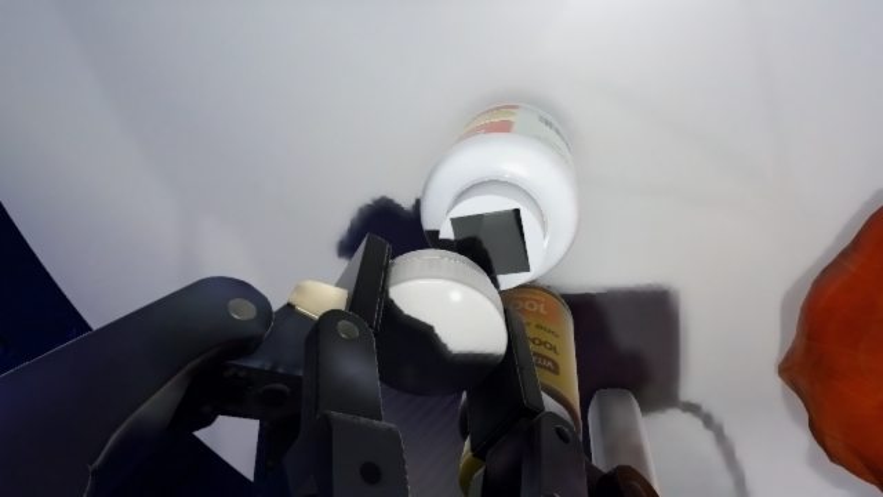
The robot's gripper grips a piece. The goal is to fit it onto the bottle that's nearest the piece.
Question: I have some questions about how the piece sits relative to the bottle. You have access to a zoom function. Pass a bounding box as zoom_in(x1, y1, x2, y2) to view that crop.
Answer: zoom_in(260, 80, 590, 410)
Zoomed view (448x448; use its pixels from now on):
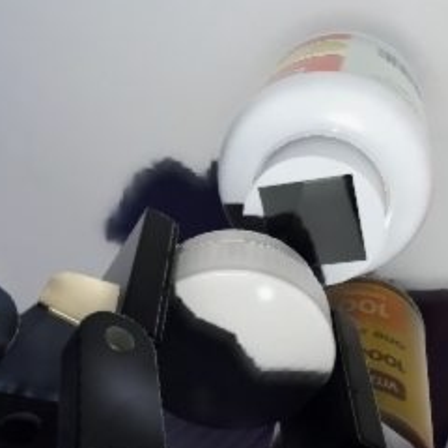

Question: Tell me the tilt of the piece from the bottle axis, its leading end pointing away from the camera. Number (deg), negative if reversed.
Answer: -1.0

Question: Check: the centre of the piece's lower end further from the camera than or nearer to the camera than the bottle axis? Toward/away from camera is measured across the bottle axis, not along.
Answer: further

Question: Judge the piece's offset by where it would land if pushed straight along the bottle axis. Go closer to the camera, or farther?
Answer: Closer.

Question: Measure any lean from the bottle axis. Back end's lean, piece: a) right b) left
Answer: a
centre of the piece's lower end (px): (233, 304)
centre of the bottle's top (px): (312, 224)
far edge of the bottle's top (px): (292, 282)
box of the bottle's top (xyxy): [242, 156, 385, 285]
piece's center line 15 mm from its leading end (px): (232, 351)
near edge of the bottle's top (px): (335, 159)
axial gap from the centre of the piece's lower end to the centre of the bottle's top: 0.0177 m
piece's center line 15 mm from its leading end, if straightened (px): (217, 346)
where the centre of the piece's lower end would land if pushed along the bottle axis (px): (250, 263)
